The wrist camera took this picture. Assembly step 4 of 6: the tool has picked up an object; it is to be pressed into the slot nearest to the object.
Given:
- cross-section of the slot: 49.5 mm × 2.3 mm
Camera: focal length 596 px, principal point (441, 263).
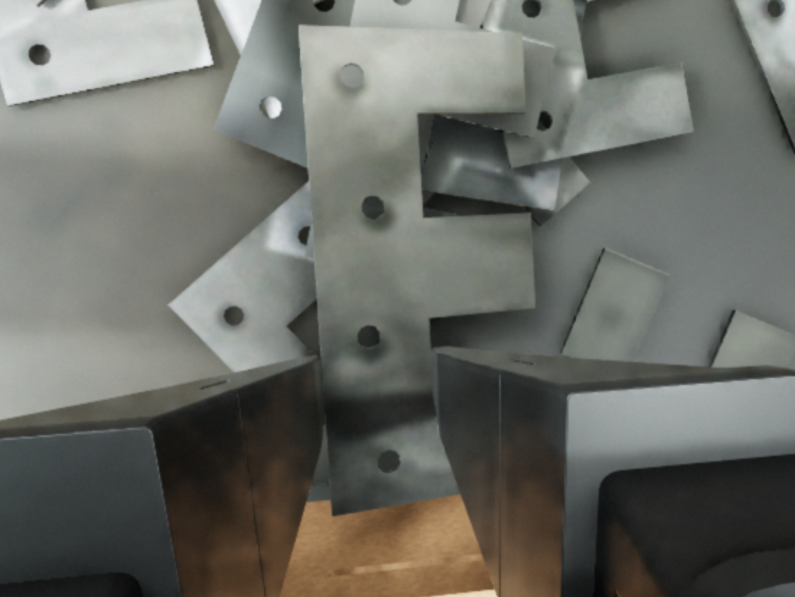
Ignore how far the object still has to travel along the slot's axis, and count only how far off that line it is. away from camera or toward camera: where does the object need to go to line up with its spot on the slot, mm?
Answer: toward camera, 5.9 mm
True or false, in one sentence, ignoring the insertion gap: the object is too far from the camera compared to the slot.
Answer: True, it is too far from the camera.
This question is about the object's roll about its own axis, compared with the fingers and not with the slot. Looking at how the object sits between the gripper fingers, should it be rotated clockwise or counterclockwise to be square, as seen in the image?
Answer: Clockwise
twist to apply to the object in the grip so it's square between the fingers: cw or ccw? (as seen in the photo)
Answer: cw
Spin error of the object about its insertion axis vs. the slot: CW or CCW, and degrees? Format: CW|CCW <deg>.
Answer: CCW 9
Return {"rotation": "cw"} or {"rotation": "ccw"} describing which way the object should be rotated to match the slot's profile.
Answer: {"rotation": "cw"}
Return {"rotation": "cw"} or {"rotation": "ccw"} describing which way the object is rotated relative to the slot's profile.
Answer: {"rotation": "ccw"}
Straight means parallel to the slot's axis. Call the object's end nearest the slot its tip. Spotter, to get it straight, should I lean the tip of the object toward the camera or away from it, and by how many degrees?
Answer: Away from the camera, 2°
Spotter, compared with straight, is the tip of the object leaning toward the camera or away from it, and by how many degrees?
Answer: Toward the camera, 2°
